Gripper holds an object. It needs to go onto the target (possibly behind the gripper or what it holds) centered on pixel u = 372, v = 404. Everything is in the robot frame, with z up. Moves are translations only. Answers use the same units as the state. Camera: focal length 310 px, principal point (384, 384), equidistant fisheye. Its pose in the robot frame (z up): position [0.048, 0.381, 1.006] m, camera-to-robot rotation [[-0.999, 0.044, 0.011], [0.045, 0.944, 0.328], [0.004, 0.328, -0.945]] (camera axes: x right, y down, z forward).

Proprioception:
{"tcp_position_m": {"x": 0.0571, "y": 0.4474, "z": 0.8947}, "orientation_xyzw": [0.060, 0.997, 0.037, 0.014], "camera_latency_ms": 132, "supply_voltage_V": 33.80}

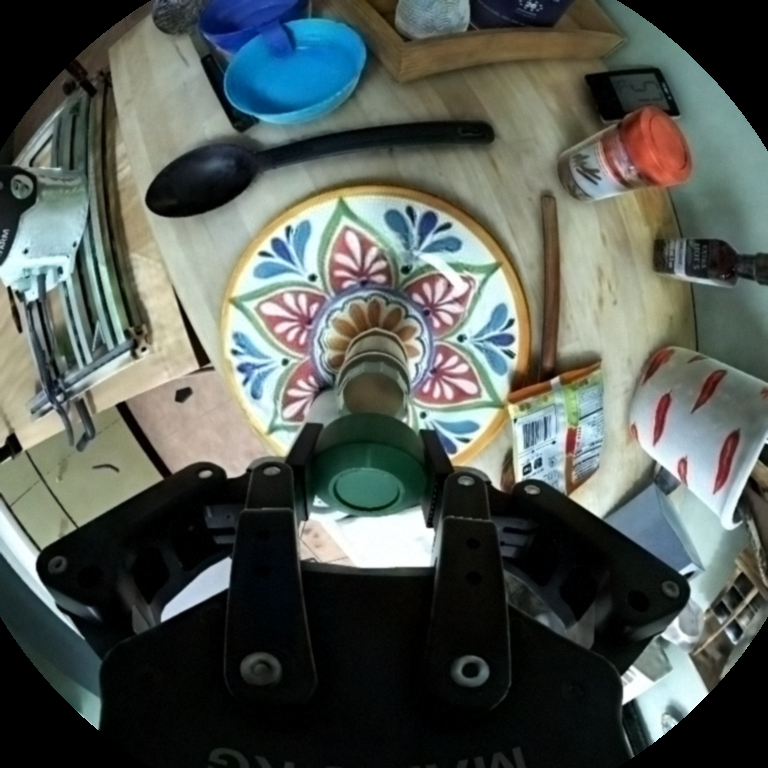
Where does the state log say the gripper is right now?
{"x": 0.0571, "y": 0.4474, "z": 0.8947}
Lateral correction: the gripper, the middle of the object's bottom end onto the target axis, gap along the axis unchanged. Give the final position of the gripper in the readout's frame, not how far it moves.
{"x": 0.0565, "y": 0.4421, "z": 0.8947}
